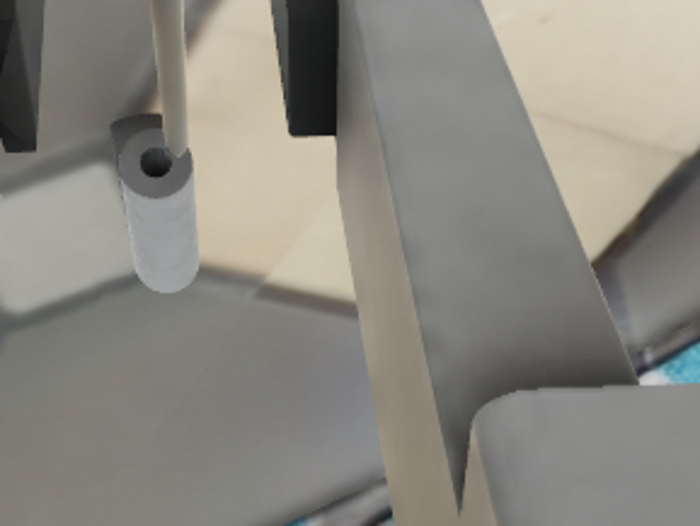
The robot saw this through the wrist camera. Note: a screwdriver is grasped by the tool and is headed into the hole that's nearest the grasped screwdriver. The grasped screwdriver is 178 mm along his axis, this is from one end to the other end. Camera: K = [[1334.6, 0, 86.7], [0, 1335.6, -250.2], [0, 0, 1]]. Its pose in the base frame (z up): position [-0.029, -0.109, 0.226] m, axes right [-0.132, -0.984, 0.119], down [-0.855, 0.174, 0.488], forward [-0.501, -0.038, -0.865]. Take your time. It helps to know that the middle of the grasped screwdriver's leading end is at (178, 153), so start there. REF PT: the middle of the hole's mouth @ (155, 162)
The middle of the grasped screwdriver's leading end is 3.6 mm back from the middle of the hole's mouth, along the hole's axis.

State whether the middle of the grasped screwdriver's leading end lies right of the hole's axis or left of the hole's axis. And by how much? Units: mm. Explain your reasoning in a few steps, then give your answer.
Leading end at (178, 153), hole at (155, 162)
Gap along the axis ≈ 3.6 mm
Pushed straight in, it lands at (178, 162)
Its miss has a component of 23.1 px right
Scale that way ≈ 5.51 px/mm
Offset = 23.1 / 5.51 = 4.2 mm
Answer: Right, 4.2 mm
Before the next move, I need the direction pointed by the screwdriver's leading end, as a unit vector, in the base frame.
[-0.88, -0.02, -0.47]
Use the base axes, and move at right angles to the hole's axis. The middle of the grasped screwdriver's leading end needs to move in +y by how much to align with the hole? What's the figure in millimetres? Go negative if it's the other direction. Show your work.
Move right ≈ -4.2 mm, along [-0.03, -0.99, 0.10]
Move away from the camera ≈ 0.3 mm, along [0.32, -0.10, -0.94]
y: -4.2 × -0.99 + 0.3 × -0.1 = 4.1 mm
Answer: +4.1
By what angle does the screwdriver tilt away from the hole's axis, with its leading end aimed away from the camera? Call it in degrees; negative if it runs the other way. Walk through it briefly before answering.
If it were straight, the screwdriver would be seen about 24° from end-on
It's seen about 15° from end-on
Its back end leans 24 - 15 = 9° toward the camera, so its leading end points away from the camera
Answer: +9
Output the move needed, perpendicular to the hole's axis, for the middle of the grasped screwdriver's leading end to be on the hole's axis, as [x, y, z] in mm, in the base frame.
[0.2, 4.1, -0.7]
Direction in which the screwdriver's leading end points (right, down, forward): [0.08, 0.53, 0.85]
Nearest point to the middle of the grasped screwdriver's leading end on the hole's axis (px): (154, 154)
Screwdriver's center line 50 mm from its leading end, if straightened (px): (166, 11)
